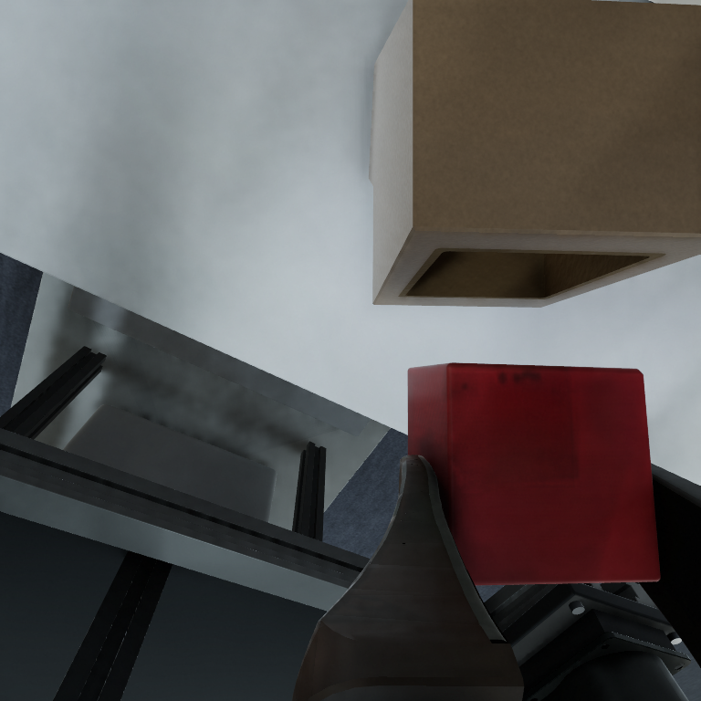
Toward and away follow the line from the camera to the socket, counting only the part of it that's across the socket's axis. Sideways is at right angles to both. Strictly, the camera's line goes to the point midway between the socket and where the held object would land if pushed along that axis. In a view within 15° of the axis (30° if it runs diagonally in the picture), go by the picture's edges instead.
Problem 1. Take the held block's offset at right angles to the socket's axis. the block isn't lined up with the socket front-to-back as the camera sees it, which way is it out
forward, toward the camera
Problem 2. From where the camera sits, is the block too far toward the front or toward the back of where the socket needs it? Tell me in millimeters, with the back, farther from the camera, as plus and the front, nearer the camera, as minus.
-5 mm
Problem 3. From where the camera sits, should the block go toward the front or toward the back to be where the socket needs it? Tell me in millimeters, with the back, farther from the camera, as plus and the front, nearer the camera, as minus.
+5 mm
